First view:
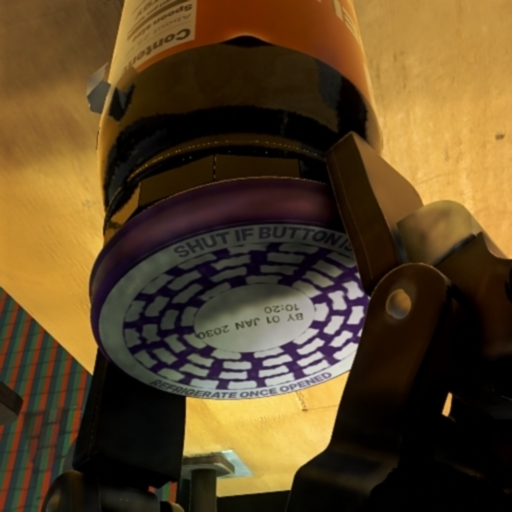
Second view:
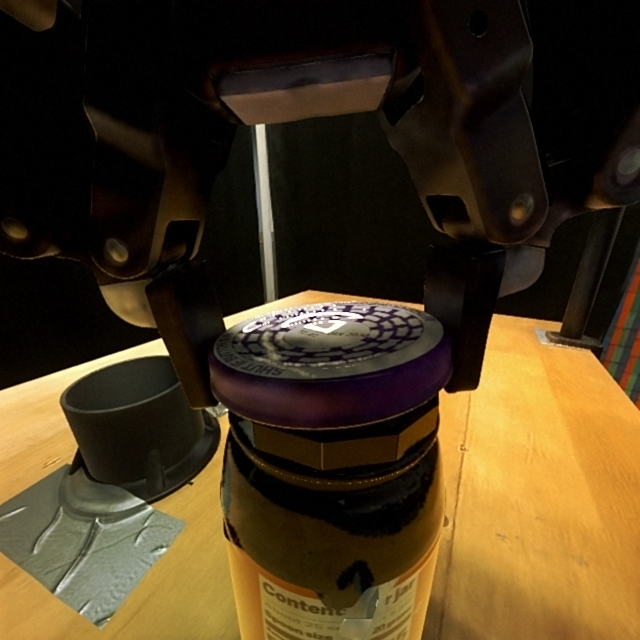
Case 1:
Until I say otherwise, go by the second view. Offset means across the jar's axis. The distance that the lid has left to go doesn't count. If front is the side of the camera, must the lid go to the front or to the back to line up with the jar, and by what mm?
To the front, 1.2 mm.

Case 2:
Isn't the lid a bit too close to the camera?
No

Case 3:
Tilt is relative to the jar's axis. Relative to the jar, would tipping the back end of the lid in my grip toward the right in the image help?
Yes

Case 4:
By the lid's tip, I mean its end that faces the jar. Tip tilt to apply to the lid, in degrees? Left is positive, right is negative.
+5°

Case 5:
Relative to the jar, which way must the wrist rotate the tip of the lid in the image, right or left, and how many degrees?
Left, 5 degrees

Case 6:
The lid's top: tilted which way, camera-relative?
Away from the camera.

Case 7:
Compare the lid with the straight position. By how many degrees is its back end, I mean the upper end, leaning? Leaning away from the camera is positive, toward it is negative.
+2°

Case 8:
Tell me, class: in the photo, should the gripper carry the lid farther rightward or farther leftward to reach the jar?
It should carry it farther rightward.

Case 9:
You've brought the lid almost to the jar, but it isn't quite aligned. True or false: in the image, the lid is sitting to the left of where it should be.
True

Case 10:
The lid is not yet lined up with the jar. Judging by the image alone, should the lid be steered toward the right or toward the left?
Toward the right
